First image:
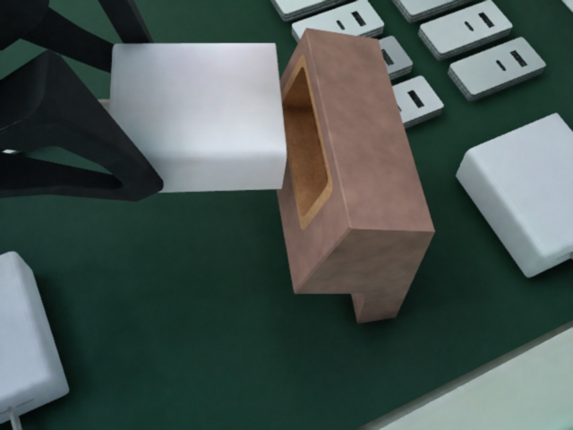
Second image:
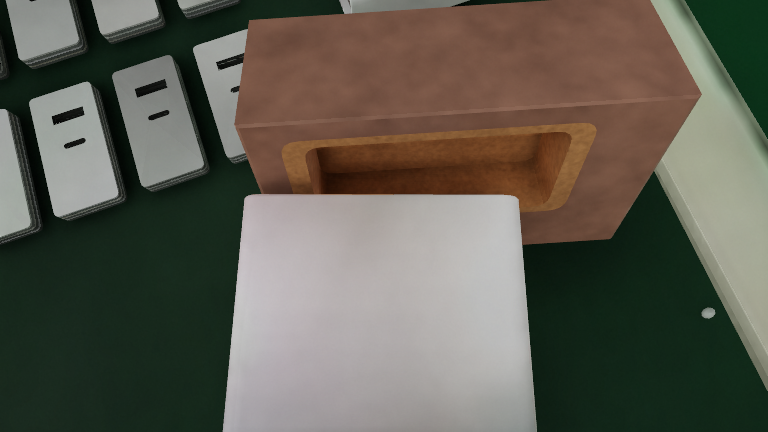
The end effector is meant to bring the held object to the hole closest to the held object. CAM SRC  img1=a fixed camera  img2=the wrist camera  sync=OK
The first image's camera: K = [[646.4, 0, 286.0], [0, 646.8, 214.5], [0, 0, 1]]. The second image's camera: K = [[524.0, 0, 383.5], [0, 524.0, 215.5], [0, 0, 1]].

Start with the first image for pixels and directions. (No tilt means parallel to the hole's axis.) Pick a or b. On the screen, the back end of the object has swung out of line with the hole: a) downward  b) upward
a
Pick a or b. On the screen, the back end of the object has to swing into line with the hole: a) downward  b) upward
b
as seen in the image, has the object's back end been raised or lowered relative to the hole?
it's been lowered.
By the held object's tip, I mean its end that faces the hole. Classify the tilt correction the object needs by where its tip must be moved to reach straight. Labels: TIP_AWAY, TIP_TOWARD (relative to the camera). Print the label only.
TIP_AWAY
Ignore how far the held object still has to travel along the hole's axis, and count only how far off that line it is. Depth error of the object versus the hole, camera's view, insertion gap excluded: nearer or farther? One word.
farther
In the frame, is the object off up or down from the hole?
up
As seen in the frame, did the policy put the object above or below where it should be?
Above
